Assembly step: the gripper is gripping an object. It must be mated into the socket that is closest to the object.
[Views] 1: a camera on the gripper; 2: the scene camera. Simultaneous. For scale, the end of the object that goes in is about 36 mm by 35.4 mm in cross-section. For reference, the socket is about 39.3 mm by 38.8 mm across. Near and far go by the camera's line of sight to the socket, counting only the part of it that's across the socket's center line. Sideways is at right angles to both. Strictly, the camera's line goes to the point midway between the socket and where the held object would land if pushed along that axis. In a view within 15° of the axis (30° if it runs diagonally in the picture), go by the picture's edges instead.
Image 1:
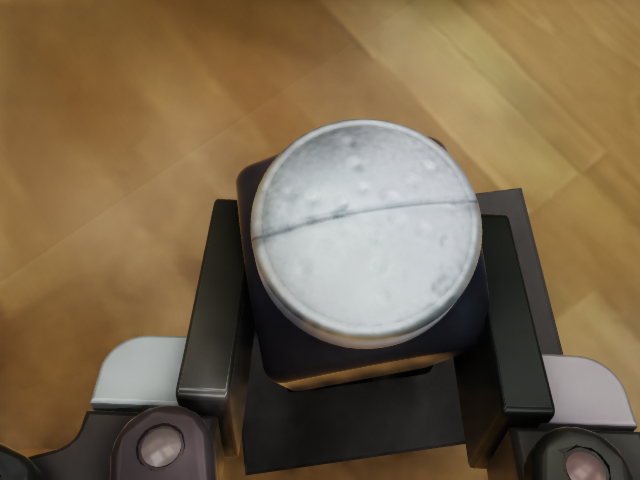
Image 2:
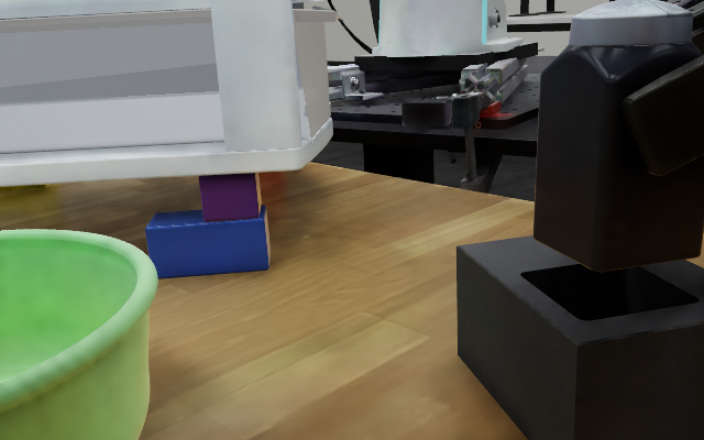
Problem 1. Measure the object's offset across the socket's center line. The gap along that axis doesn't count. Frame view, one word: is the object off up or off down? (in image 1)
down
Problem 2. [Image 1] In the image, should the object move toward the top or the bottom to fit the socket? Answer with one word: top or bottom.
top
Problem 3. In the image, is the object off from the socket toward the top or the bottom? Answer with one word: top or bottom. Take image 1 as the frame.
bottom
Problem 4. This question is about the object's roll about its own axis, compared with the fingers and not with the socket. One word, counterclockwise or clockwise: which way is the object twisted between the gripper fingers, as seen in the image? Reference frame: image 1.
counterclockwise
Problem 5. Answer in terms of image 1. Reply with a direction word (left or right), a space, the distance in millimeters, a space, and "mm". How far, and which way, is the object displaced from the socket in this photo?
left 1 mm
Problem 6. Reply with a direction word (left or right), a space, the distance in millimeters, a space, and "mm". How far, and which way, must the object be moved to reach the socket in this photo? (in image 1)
right 1 mm
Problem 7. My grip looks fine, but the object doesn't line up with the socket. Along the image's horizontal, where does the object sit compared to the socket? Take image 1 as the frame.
To the left of it.
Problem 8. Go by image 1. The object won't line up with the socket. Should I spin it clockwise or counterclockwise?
Spin it 3° clockwise.
